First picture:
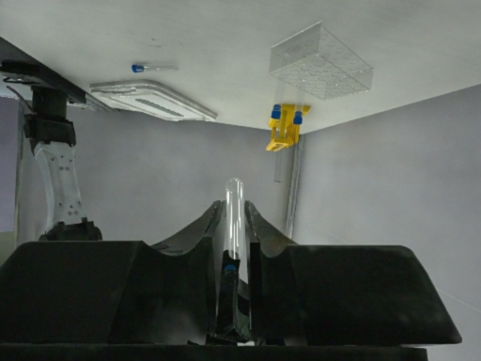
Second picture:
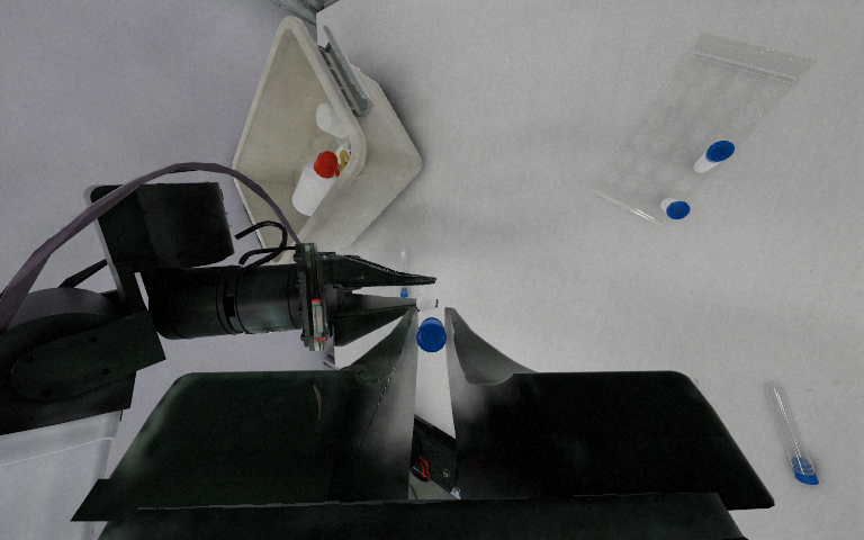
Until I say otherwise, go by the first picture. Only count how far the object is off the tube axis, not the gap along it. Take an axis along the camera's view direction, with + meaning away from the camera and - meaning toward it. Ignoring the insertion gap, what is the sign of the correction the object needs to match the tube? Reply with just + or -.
-

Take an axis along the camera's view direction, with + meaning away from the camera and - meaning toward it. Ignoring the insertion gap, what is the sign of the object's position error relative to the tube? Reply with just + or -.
+

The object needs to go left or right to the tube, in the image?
Right

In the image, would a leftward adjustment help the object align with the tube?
No

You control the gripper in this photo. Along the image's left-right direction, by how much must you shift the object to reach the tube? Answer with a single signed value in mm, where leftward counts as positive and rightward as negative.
-5.7 mm
